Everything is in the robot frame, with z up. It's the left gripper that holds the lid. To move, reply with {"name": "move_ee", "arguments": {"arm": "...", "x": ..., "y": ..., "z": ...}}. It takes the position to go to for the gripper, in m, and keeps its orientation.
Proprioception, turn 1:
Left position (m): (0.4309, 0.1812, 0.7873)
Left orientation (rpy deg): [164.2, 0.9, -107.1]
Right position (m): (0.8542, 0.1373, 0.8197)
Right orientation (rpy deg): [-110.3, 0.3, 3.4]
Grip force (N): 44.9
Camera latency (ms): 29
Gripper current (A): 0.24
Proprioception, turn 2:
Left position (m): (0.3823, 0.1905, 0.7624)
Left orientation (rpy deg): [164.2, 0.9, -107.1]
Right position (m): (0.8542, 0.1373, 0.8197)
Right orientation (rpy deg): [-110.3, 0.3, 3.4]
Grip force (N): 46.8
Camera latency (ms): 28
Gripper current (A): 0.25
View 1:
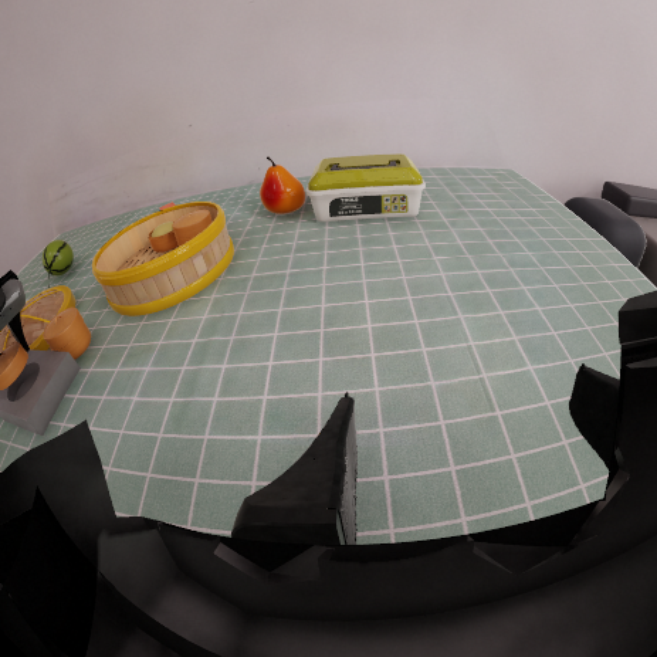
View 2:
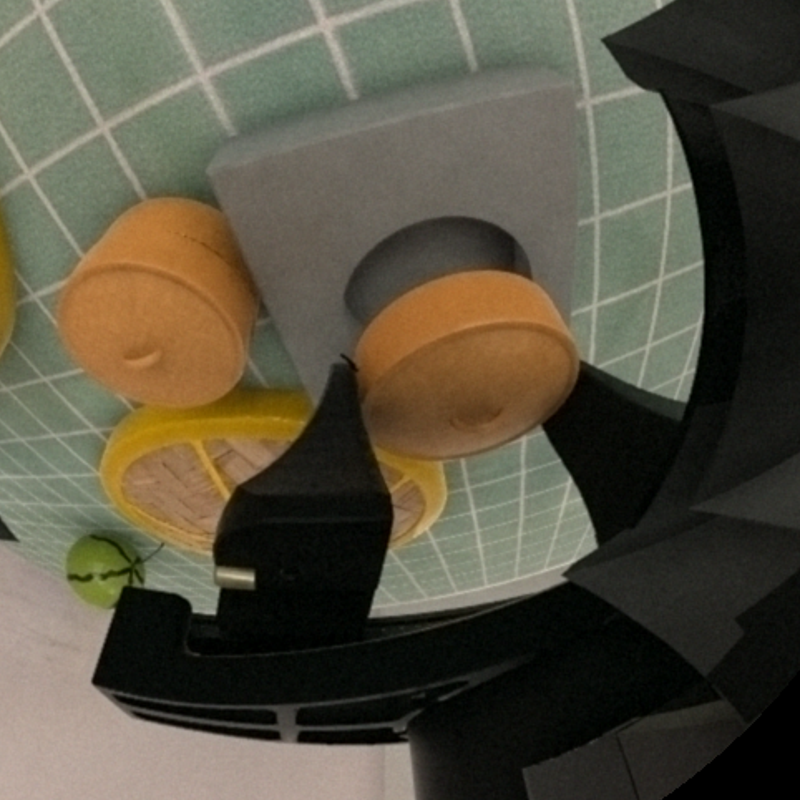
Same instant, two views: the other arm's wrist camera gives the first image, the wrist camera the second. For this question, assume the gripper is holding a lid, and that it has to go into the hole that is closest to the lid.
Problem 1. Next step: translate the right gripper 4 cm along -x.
{"name": "move_ee", "arguments": {"arm": "right", "x": 0.8142, "y": 0.1373, "z": 0.8197}}
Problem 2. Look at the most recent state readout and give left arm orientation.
[164.2, 0.9, -107.1]
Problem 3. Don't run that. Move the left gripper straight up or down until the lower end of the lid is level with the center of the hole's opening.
{"name": "move_ee", "arguments": {"arm": "left", "x": 0.3823, "y": 0.1905, "z": 0.7433}}
